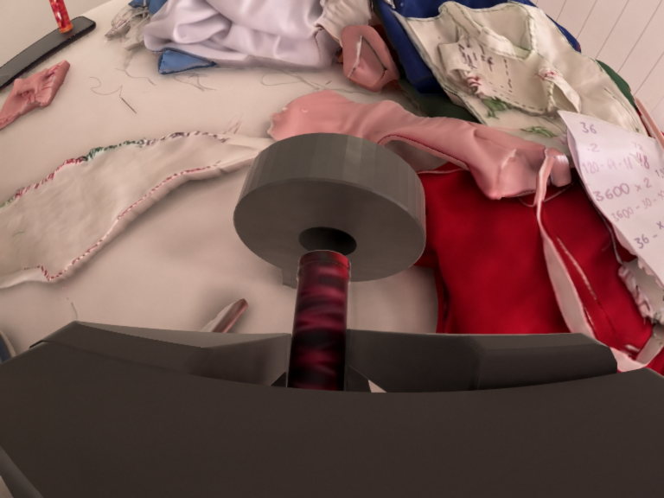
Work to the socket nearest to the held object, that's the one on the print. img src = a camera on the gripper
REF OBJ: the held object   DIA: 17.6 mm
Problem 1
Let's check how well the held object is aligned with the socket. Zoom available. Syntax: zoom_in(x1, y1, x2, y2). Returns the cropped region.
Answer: zoom_in(170, 200, 410, 440)
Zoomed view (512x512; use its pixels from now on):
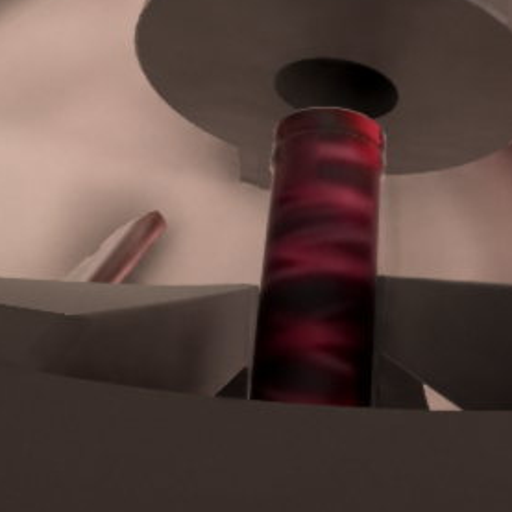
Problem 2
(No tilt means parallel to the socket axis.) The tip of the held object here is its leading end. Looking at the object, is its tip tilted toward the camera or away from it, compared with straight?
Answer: away
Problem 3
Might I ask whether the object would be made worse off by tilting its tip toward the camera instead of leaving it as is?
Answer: No
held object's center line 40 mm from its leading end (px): [311, 387]
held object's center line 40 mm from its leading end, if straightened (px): [291, 386]
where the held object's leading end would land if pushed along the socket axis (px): [337, 87]
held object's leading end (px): [330, 131]
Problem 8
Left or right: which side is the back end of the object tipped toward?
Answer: Right
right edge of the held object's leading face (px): [385, 137]
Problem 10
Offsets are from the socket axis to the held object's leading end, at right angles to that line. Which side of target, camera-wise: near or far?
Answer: Near.
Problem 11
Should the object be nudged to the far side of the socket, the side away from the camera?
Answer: Yes
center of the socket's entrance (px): [335, 92]
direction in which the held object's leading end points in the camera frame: [0.06, -0.86, 0.51]
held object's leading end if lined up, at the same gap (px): [329, 136]
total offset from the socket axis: 2 mm
